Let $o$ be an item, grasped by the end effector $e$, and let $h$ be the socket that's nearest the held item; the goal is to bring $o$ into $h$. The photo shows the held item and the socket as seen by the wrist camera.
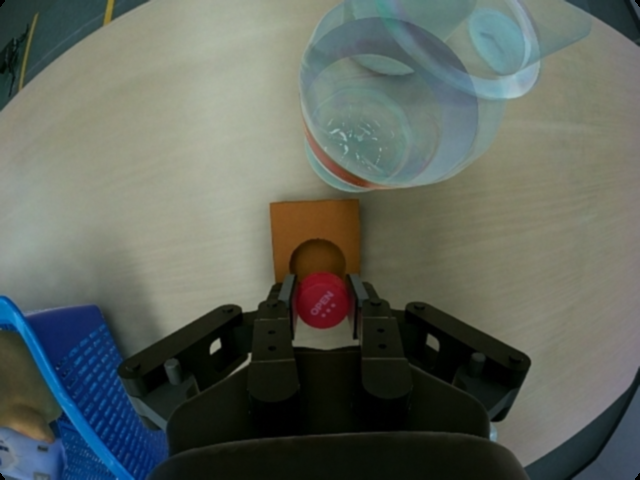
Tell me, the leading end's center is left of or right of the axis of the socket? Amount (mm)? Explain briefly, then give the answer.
Leading end at [322, 295], socket at [317, 266]
Gap along the axis ≈ 14.5 mm
Pushed straight in, it lands at [321, 287]
Its miss has a component of 2.7 px right
Scale that way ≈ 1.62 px/mm
Offset = 2.7 / 1.62 = 1.7 mm
Final answer: Right, 1.7 mm
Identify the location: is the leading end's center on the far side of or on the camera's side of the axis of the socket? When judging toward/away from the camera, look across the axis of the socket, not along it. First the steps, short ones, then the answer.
Leading end at [322, 295], socket at [317, 266]
Gap along the axis ≈ 14.5 mm
Pushed straight in, it lands at [321, 287]
Its miss has a component of 20.6 px away from the camera
Scale that way ≈ 1.54 px/mm
Offset = 20.6 / 1.54 = 13.4 mm
Final answer: Far side
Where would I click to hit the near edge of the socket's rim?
[315, 238]
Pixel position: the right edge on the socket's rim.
[346, 264]
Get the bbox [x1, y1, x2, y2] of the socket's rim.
[289, 238, 346, 293]
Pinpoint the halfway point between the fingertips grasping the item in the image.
[322, 294]
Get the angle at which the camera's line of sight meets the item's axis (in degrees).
25°
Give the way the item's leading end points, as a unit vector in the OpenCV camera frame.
[-0.01, -0.23, 0.97]
